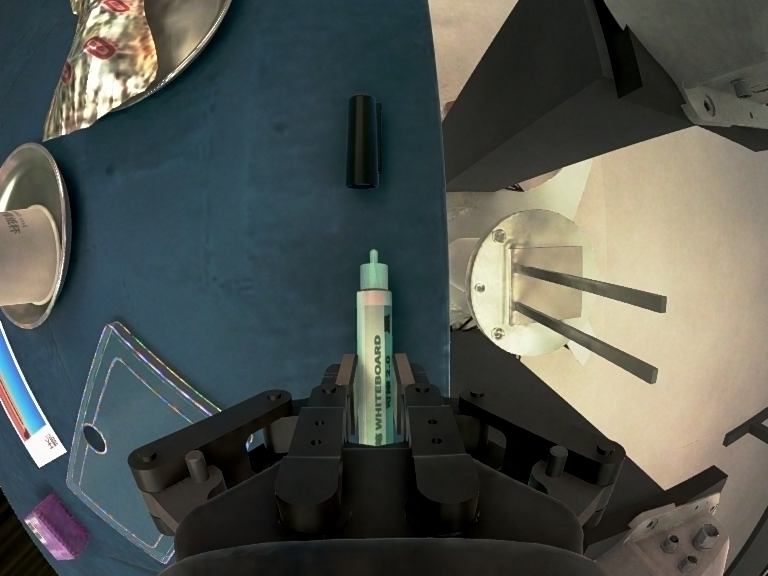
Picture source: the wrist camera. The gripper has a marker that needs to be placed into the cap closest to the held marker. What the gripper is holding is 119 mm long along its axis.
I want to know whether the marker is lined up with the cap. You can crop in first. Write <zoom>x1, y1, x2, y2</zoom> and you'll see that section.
<zoom>250, 160, 470, 380</zoom>
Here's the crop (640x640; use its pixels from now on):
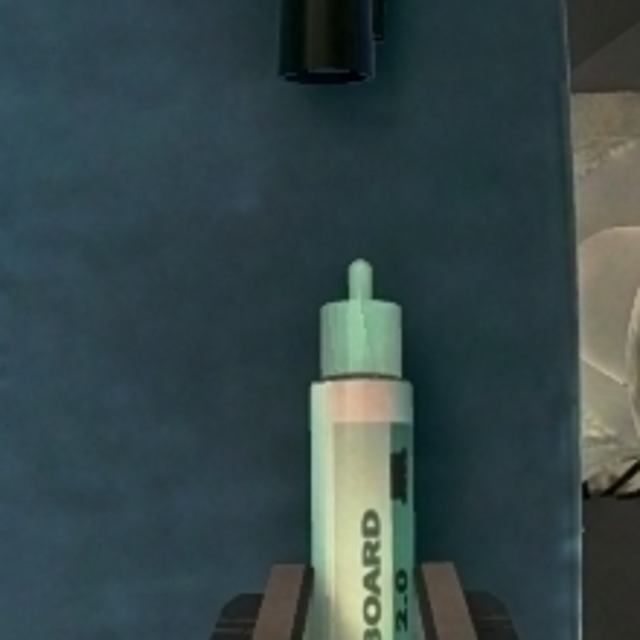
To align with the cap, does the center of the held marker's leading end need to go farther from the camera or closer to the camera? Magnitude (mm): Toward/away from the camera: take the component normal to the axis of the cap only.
Unclear from this view: probably between 4.0 mm closer and 10.0 mm farther. I'd look again from closer, or from another side.
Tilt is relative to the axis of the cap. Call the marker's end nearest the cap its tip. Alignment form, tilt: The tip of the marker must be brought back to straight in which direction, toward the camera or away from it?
The tip must be brought back 15.4° toward the camera.
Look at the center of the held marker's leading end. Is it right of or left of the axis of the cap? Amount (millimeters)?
Right, 5.3 mm
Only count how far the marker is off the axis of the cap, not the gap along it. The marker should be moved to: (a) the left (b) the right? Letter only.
a
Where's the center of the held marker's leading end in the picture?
[360, 259]
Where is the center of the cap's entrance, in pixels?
[325, 78]
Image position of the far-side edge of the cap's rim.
[326, 84]
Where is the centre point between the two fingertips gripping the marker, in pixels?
[364, 637]
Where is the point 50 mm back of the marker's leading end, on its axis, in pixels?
[363, 574]
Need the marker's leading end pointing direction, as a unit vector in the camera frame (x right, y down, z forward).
[-0.01, -0.99, 0.12]
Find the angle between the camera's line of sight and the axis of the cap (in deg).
81.4 degrees
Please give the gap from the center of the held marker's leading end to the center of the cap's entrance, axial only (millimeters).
30.2 mm
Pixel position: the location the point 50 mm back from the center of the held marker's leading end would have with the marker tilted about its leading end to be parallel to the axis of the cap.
[364, 557]
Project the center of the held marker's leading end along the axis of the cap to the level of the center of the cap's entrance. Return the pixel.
[358, 73]
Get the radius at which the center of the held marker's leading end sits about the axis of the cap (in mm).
7.0 mm
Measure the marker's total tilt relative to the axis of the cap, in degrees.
15.4 degrees
